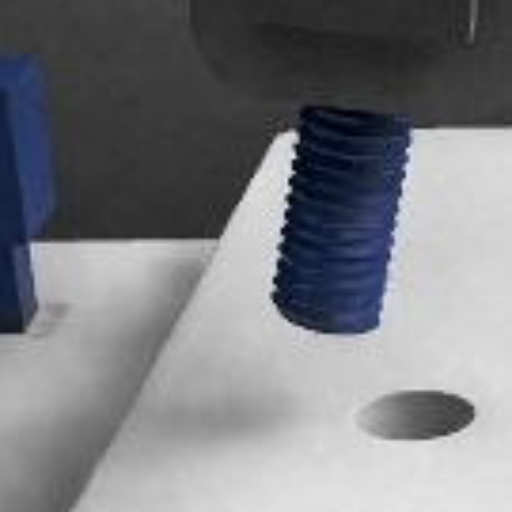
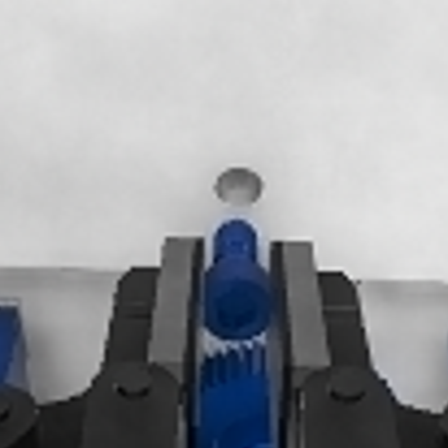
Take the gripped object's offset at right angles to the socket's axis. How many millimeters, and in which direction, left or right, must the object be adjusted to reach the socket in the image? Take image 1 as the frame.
6 mm, right
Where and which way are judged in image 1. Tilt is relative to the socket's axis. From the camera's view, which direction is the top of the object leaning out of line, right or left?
Right
